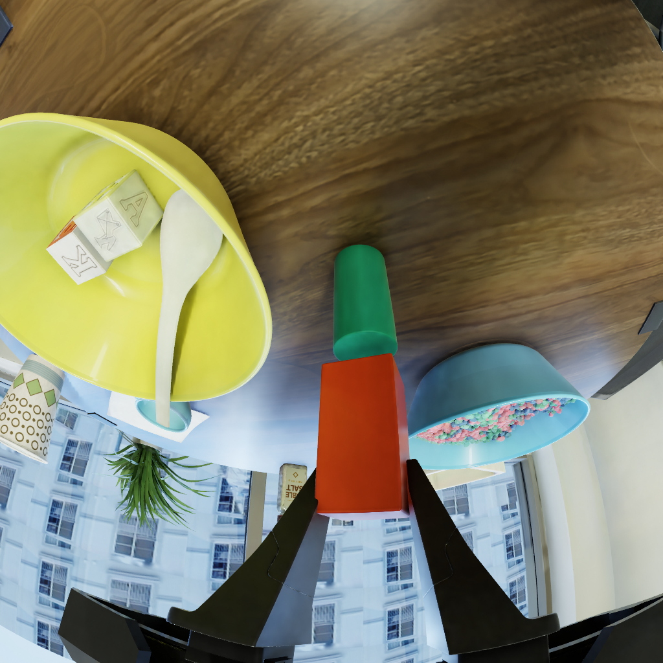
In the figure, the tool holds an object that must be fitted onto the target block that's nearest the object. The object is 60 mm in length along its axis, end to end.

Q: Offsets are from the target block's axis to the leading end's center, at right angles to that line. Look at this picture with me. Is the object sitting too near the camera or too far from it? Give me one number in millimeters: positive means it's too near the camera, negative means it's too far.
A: -3 mm
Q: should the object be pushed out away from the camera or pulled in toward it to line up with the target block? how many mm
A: pulled in toward the camera, 3 mm
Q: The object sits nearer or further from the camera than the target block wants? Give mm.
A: Further, 3 mm.
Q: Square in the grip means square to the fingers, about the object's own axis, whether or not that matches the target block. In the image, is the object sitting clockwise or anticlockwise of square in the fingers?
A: anticlockwise
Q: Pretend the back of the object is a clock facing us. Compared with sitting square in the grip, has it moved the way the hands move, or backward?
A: It has moved backward, 10°.
